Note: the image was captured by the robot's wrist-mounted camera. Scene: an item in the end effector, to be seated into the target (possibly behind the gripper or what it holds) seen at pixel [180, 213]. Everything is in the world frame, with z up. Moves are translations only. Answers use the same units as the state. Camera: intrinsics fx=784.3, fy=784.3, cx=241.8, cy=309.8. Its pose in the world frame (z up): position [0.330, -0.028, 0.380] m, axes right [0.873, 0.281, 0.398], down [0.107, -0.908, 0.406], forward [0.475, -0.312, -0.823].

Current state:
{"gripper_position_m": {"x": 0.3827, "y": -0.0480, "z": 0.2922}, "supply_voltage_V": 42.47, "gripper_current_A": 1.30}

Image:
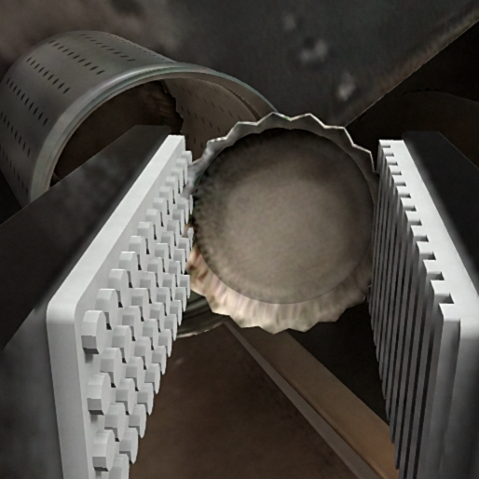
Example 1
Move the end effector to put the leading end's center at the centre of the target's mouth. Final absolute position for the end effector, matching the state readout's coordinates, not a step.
{"x": 0.3706, "y": -0.0514, "z": 0.2868}

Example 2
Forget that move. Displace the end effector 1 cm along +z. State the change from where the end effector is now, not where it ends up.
{"x": 0.0000, "y": 0.0000, "z": 0.0100}

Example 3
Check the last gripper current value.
1.30 A
